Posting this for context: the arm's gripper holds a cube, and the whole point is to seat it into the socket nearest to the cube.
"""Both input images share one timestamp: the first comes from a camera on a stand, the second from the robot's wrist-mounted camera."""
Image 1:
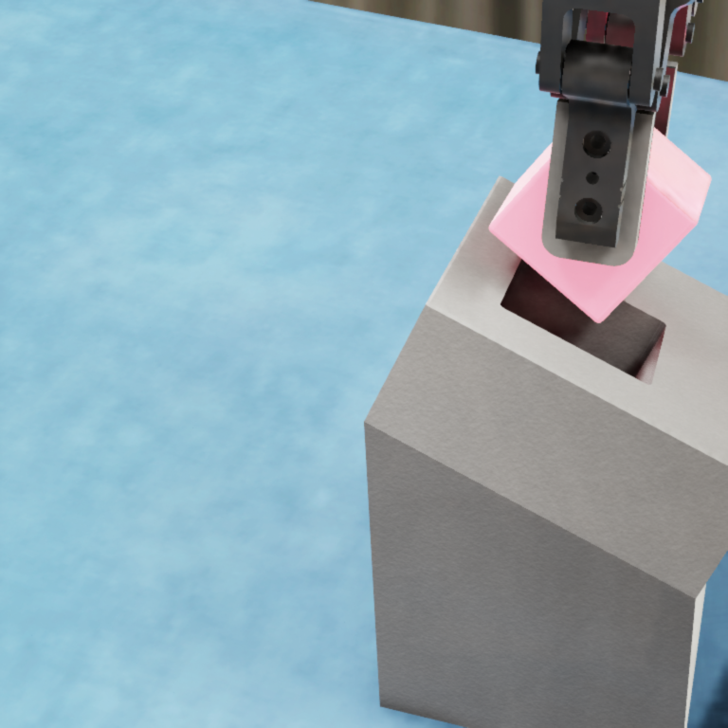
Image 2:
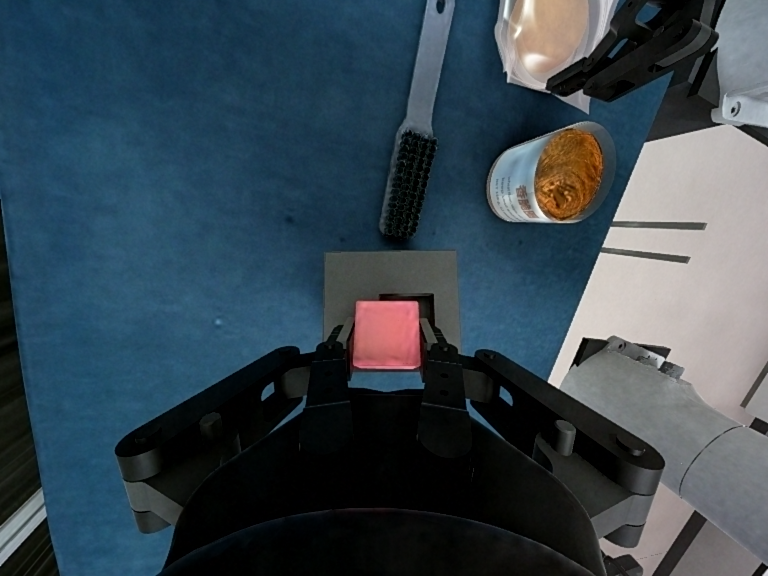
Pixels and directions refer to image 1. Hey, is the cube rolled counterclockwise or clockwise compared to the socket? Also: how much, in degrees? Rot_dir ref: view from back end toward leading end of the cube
clockwise, 1 degree
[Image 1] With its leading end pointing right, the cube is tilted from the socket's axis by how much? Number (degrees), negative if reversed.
-13
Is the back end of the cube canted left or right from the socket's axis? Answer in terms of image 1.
right
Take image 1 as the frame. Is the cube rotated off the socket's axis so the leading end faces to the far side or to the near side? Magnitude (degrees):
0 degrees
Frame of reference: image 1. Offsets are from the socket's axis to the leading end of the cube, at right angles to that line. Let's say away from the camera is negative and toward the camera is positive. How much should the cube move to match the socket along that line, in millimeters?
+13.5 mm
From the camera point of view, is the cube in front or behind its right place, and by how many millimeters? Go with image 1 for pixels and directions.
Behind, 13.5 mm
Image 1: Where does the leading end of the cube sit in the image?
(554, 253)
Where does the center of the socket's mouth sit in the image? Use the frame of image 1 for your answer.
(586, 315)
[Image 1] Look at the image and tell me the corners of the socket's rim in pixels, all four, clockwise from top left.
(526, 249), (666, 323), (651, 386), (499, 305)
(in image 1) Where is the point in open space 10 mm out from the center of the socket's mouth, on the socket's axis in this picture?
(605, 281)
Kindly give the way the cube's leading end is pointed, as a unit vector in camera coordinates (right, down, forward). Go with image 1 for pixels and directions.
[-0.60, 0.66, 0.46]
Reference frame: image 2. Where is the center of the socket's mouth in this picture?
(406, 321)
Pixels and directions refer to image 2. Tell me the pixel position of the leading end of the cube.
(386, 341)
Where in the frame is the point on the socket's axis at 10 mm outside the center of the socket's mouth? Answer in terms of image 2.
(407, 321)
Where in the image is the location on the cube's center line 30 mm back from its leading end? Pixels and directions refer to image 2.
(386, 333)
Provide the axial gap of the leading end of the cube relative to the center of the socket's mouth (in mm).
4.8 mm
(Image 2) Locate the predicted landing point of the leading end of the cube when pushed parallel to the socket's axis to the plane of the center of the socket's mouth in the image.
(386, 340)
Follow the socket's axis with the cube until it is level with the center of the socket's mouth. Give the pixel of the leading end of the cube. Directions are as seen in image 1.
(545, 269)
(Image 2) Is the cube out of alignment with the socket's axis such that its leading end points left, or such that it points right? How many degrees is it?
left, 1 degree
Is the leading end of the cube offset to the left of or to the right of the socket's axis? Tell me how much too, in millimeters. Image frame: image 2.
left, 14.1 mm
